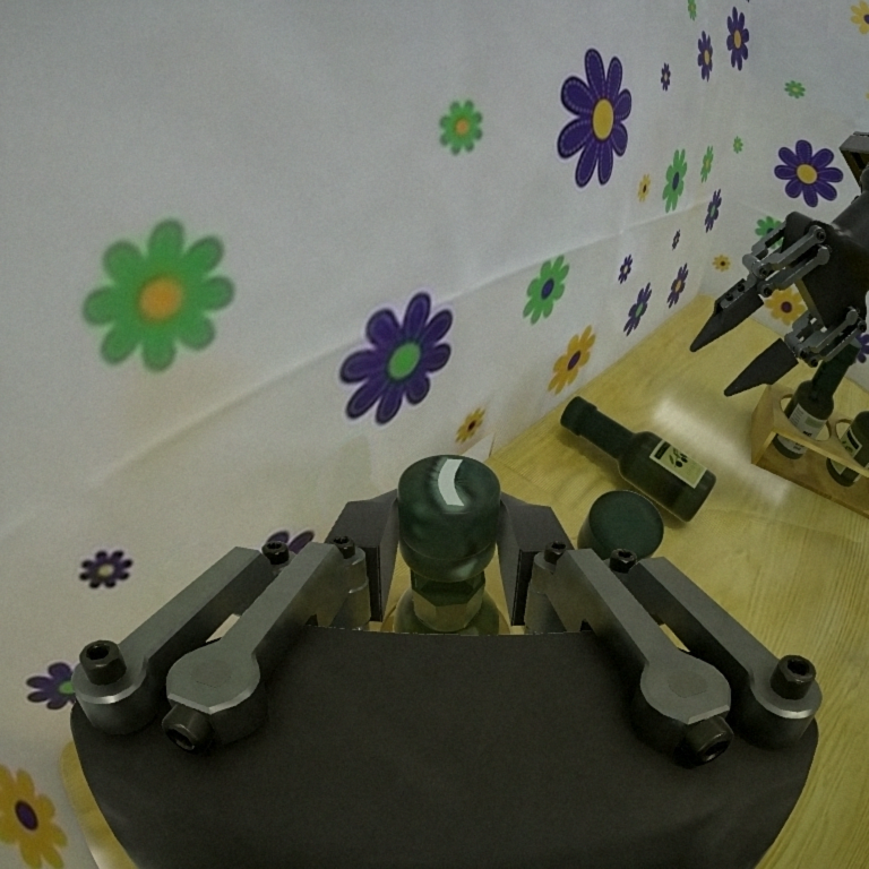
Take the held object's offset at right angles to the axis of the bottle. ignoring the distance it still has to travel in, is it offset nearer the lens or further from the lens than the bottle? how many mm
further from the lens, 6.3 mm
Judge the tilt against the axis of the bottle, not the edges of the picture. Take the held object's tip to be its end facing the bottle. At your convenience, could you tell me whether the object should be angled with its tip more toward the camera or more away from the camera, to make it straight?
Away
